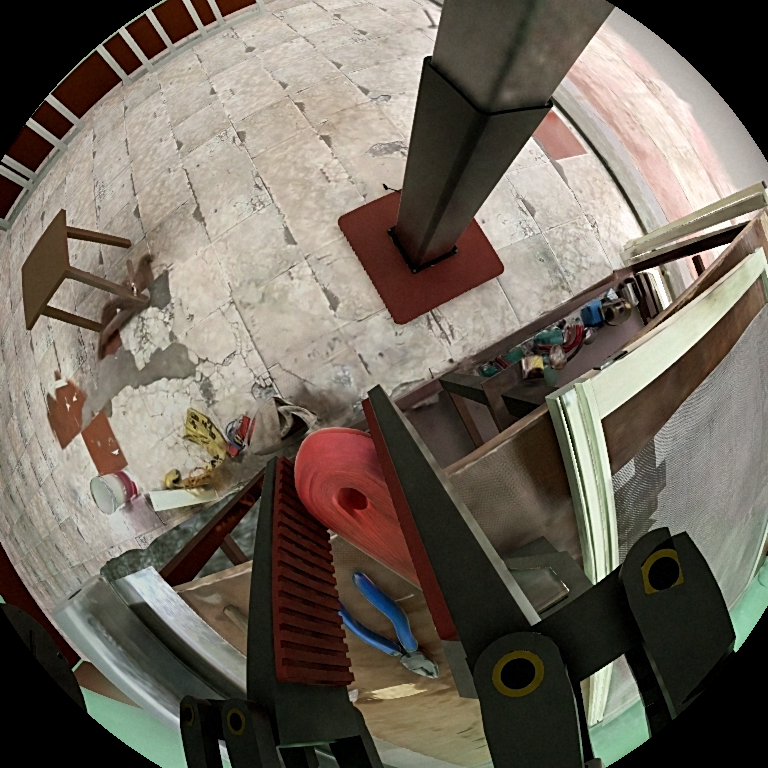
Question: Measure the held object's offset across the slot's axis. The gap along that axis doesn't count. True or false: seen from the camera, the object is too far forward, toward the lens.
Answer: True
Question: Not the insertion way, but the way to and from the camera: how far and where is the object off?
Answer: 1.4 mm too close to the camera
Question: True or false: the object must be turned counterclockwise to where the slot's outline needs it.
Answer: True
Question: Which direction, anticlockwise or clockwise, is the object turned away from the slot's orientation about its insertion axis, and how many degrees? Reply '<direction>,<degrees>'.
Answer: clockwise,2
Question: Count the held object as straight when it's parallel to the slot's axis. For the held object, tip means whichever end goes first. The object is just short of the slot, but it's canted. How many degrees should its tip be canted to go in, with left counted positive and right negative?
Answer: +7°
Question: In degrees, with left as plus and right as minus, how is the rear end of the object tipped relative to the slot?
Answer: +7°
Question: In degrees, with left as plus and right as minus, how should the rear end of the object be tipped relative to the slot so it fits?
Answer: -7°
